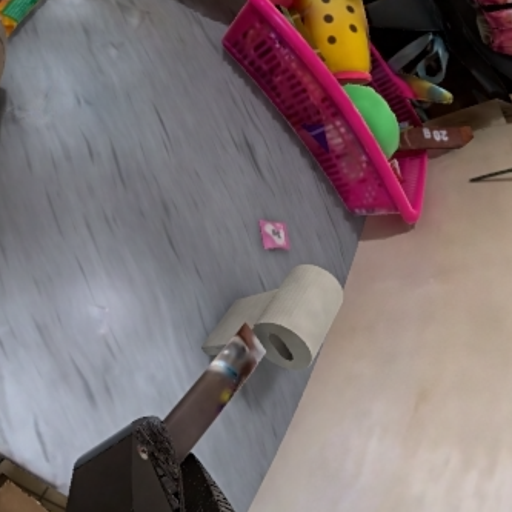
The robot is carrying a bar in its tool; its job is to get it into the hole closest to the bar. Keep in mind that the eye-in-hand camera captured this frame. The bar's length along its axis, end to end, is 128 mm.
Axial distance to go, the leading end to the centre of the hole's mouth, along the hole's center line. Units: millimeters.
7 mm
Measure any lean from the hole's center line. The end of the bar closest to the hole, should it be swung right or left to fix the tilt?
It should be swung left.
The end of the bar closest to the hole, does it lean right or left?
It leans right.
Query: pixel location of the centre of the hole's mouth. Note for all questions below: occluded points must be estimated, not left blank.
(280, 347)
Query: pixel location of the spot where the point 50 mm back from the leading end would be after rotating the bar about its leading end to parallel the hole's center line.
(206, 409)
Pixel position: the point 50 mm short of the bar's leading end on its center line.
(201, 405)
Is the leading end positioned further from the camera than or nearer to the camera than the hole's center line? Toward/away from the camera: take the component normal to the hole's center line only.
nearer
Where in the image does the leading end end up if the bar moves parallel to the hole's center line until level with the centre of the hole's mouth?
(261, 328)
